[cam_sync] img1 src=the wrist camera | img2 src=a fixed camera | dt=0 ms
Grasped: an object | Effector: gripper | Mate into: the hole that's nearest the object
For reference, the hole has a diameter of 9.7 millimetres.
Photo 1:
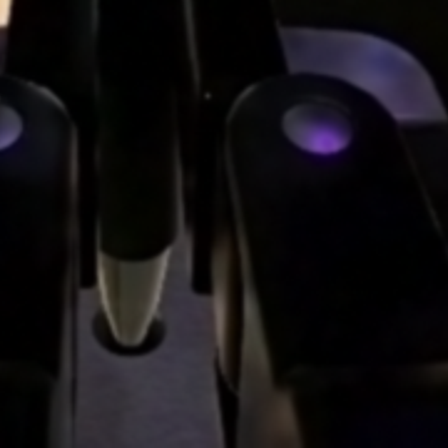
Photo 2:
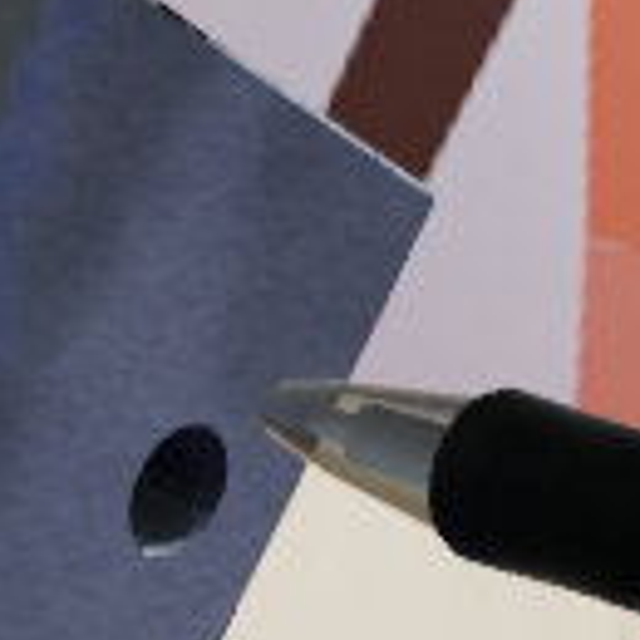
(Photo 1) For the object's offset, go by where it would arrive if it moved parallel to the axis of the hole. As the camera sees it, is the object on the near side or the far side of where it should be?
the near side

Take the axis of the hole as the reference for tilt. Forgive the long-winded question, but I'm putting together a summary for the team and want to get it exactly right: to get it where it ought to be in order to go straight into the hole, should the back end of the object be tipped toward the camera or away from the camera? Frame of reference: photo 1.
Away
